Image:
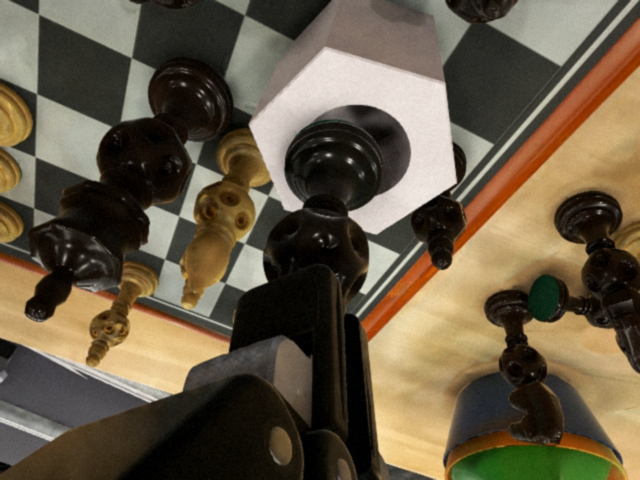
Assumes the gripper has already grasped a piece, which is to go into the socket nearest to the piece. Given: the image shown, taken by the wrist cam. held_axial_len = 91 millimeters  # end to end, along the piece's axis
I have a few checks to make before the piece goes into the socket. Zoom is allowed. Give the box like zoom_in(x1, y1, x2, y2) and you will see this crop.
zoom_in(160, 30, 450, 320)
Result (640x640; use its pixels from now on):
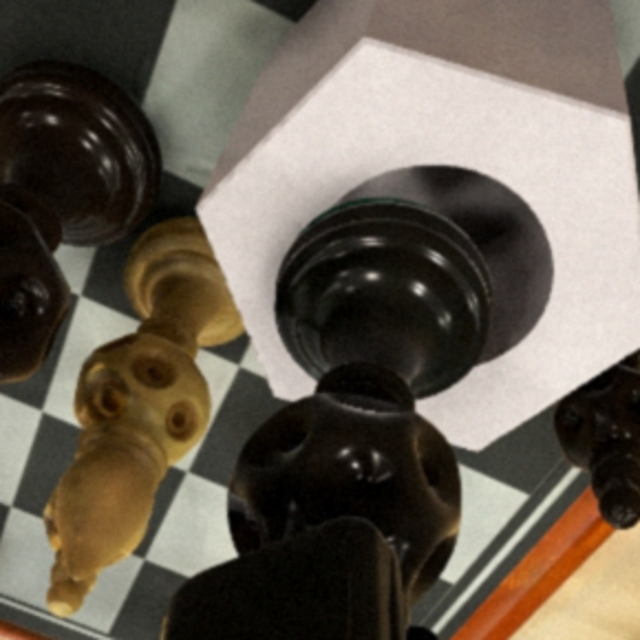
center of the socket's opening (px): (428, 276)
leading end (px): (383, 292)
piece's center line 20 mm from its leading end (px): (369, 374)
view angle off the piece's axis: 33°
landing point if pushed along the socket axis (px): (384, 287)
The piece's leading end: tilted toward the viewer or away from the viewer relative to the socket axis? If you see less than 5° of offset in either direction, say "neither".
neither
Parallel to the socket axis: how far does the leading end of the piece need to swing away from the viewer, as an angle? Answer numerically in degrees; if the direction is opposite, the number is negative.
0
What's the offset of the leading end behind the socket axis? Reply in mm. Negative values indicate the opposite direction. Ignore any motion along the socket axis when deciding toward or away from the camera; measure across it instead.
3.0
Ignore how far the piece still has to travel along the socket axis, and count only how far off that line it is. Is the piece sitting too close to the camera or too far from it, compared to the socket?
Too far
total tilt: 0°
